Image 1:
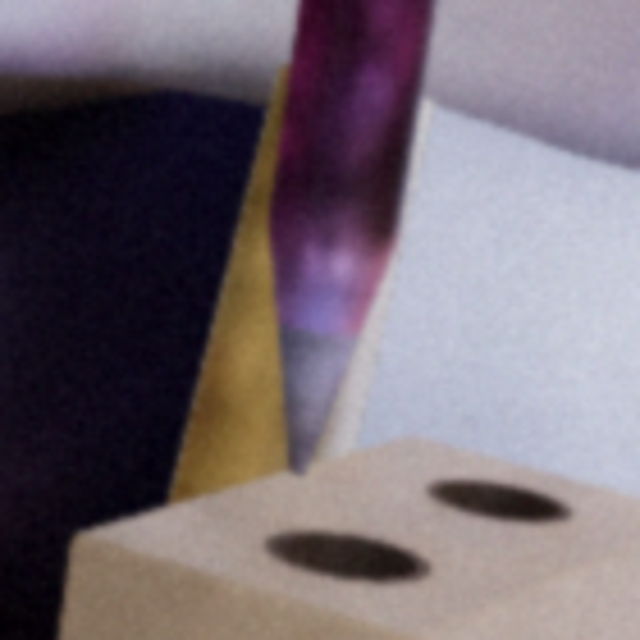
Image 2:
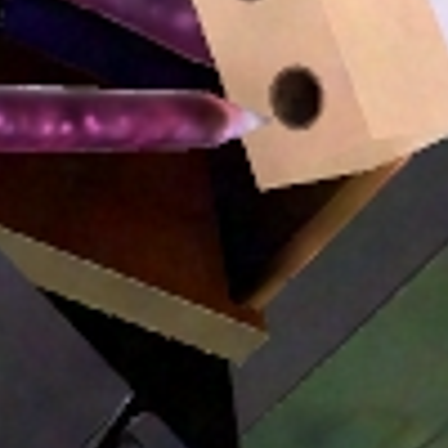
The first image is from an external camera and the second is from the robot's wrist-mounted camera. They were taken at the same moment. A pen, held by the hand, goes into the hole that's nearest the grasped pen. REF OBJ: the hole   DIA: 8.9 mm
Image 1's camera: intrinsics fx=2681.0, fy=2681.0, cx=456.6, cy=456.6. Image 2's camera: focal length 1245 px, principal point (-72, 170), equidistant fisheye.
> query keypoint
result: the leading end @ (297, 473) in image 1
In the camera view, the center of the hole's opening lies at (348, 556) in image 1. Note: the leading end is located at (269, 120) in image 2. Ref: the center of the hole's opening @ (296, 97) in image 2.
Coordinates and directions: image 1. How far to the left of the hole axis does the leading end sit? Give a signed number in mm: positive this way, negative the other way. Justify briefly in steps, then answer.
Leading end at (297, 473), hole at (348, 556)
Gap along the axis ≈ 4.9 mm
Pushed straight in, it lands at (285, 549)
Its miss has a component of 62.5 px left
Scale that way ≈ 16.21 px/mm
Offset = 62.5 / 16.21 = 3.9 mm
=> 3.9

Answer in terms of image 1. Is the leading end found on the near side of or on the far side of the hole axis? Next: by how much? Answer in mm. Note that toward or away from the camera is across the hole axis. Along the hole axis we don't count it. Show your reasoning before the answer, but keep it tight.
Image 1: leading end at (297, 473), hole at (348, 556)
Image 2: leading end at (269, 120), hole at (296, 97)
Let g be the gap along the axis, d the offset away from image 1's camera, and s the offset to the right in image 1
s ≈ -3.9 mm
In image 1 it looks 4.5 mm out along the axis: 0.96 g + 0.27 d = 4.5
In image 2 it looks 3.2 mm across the axis (down is positive): -0.72 d - 0.7 s = 3.2
Solving: g = 4.9 mm, d = -0.7 mm
=> 0.7 mm to the near side

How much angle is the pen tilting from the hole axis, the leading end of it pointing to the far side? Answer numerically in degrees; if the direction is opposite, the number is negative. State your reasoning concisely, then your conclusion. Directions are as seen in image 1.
If it were straight, the pen would be seen about 76° from end-on
It's seen about 82° from end-on
Its back end leans 82 - 76 = 6° to the far side, so its leading end points to the near side
=> -6
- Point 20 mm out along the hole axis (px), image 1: (398, 240)
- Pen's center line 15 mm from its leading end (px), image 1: (334, 230)
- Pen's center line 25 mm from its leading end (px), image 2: (157, 120)
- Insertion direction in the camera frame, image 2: [0.77, -0.09, 0.63]
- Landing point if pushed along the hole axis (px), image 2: (286, 118)

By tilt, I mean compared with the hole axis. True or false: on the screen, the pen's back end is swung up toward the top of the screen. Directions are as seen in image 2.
True

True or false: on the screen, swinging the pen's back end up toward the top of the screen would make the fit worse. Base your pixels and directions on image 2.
True
